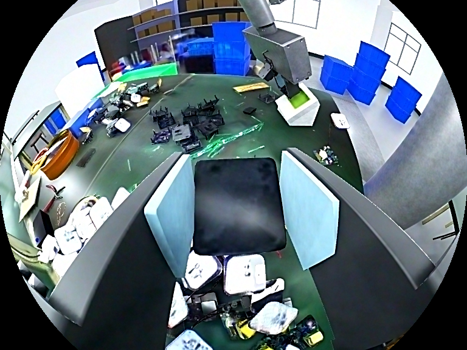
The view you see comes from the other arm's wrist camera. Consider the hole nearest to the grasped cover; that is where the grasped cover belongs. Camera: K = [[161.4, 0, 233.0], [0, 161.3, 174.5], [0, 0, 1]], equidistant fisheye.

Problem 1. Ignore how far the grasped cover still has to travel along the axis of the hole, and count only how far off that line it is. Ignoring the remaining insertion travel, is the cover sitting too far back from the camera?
Yes.

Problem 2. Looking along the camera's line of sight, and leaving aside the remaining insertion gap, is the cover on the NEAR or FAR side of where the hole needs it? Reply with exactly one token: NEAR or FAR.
FAR

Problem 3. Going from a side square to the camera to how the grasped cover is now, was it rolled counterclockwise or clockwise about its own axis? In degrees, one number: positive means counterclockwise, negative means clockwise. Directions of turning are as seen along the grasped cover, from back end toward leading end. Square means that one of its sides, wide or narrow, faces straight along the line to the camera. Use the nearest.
8

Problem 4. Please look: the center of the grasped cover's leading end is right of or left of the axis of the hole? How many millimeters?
Can't tell exactly from this view: somewhere between 14 mm left and 3 mm left. A closer look or another angle would help.
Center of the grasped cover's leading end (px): (290, 89)
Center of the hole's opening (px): (297, 97)
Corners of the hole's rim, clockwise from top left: (286, 96), (300, 87), (310, 99), (295, 109)
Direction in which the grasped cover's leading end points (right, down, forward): [0.69, 0.12, 0.72]
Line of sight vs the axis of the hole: 42°
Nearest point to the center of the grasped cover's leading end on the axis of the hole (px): (296, 95)
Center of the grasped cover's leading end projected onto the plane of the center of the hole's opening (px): (291, 92)
